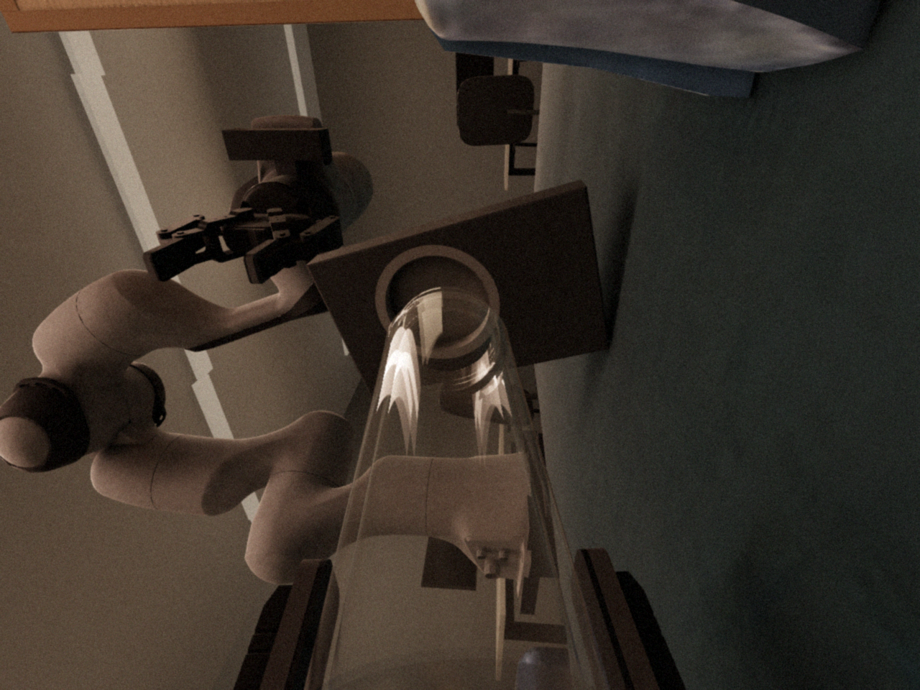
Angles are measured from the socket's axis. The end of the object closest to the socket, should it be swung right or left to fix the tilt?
It should be swung right.
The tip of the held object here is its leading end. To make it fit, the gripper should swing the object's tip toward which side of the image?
Right
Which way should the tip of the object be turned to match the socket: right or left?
Right
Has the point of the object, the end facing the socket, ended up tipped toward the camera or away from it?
Away from it
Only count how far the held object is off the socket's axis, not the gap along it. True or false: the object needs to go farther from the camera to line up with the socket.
False
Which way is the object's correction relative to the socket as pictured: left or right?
Left
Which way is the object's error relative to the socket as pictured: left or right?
Right
